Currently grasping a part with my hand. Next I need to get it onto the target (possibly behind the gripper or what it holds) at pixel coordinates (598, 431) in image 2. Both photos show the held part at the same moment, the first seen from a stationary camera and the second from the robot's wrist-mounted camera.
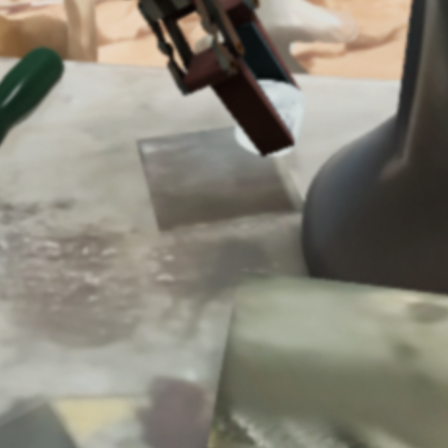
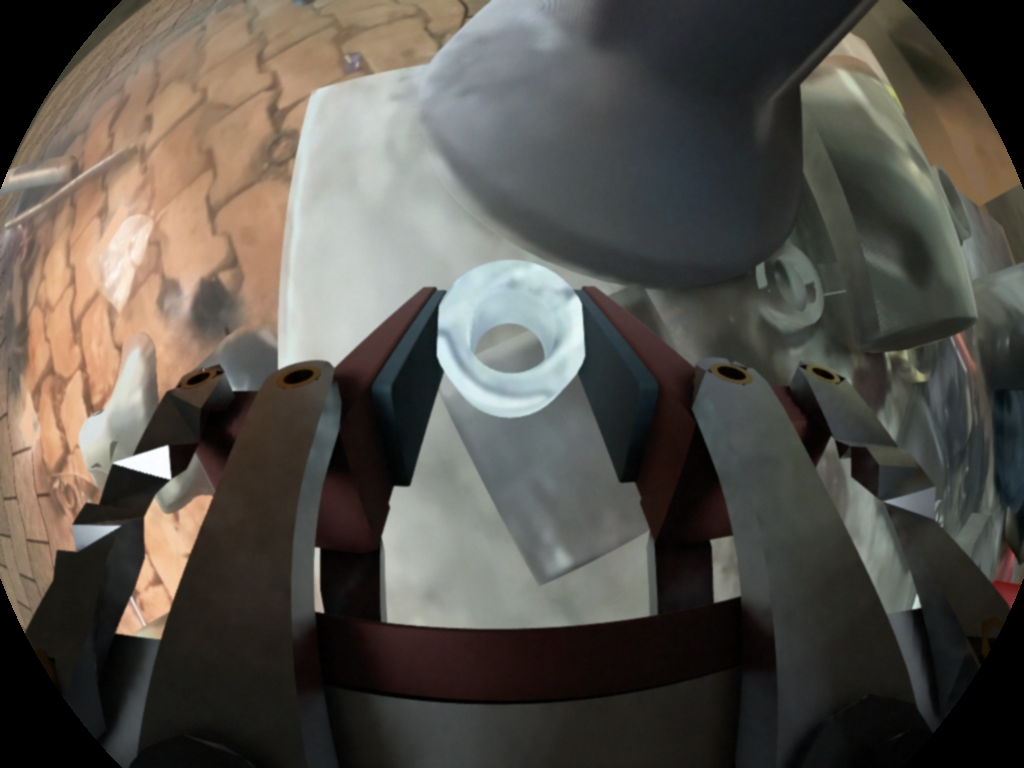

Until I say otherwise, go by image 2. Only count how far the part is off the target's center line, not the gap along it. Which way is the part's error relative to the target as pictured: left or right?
Left

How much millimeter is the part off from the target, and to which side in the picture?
30.4 mm to the left

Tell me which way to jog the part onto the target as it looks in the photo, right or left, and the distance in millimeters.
Right, 30.4 millimeters

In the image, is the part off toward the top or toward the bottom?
Top

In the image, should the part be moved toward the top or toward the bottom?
Bottom

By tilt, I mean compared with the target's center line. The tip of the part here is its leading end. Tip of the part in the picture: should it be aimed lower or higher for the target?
higher
